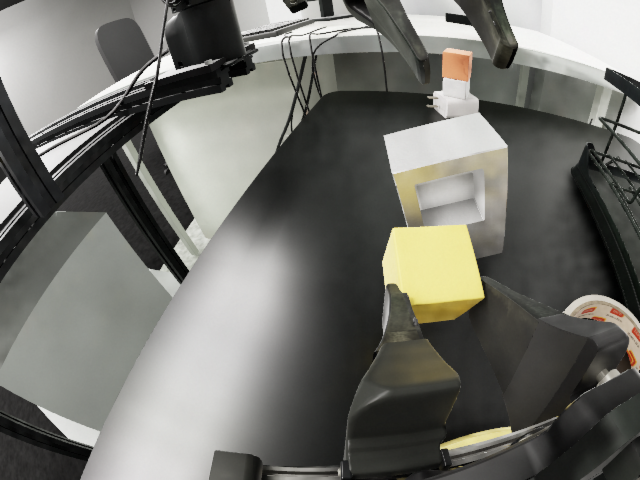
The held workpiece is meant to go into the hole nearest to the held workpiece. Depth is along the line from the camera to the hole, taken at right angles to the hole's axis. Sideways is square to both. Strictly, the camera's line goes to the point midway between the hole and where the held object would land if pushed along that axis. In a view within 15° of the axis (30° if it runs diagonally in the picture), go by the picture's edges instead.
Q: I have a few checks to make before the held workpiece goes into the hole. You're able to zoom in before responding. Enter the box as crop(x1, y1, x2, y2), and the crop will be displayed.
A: crop(280, 130, 550, 400)
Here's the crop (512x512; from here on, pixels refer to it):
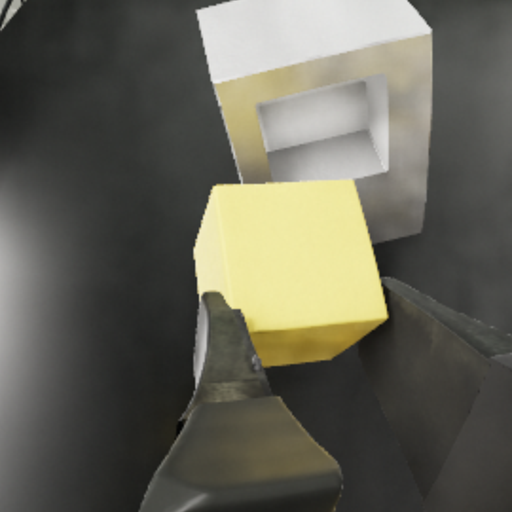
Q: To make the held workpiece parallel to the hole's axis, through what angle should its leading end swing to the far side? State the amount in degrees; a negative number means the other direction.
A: 15
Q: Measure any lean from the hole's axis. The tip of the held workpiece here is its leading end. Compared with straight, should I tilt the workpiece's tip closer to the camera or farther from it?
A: Farther from the camera.
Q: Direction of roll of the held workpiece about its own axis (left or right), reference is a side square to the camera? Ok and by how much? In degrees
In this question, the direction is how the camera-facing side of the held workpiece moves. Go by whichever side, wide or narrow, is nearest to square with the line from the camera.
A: 20° right
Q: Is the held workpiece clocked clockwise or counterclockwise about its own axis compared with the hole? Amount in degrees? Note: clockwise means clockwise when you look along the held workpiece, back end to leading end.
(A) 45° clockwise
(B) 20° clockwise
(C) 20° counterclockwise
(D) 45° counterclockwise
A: B
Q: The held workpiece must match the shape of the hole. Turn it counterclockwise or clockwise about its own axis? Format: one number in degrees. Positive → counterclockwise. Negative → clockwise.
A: 20
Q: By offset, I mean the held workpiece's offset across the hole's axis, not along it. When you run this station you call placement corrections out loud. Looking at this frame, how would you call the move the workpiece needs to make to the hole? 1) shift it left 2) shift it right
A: 2
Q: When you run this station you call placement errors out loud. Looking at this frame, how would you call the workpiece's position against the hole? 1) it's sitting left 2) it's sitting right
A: 1
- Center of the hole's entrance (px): (328, 139)
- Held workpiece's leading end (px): (268, 215)
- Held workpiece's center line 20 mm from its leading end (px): (282, 291)
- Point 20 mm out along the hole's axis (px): (346, 189)
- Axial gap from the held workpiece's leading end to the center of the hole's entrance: 25.6 mm
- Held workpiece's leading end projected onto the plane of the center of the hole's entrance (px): (253, 148)
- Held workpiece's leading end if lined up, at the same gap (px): (352, 205)
